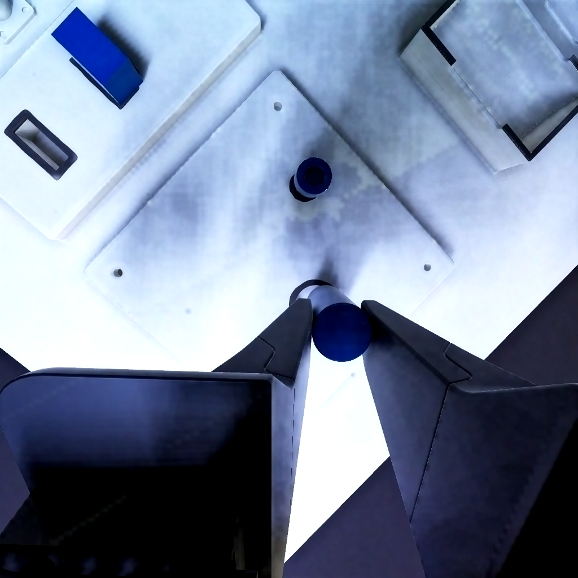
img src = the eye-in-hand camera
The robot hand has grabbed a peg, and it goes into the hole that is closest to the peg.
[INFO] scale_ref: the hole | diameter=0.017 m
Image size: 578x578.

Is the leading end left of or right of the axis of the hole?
Right

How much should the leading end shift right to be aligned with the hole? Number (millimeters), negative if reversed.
-3

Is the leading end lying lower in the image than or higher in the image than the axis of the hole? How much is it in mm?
Higher, 1 mm

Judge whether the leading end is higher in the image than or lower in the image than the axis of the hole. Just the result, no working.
Higher

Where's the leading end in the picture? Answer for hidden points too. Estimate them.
[325, 304]

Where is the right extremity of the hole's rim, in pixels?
[335, 305]

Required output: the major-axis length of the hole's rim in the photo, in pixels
41 px

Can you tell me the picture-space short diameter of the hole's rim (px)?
39 px

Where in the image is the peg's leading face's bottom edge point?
[325, 323]

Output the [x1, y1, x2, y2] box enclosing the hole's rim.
[295, 285, 335, 325]

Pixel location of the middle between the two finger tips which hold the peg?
[329, 315]

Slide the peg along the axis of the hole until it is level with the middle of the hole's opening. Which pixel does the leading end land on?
[323, 302]
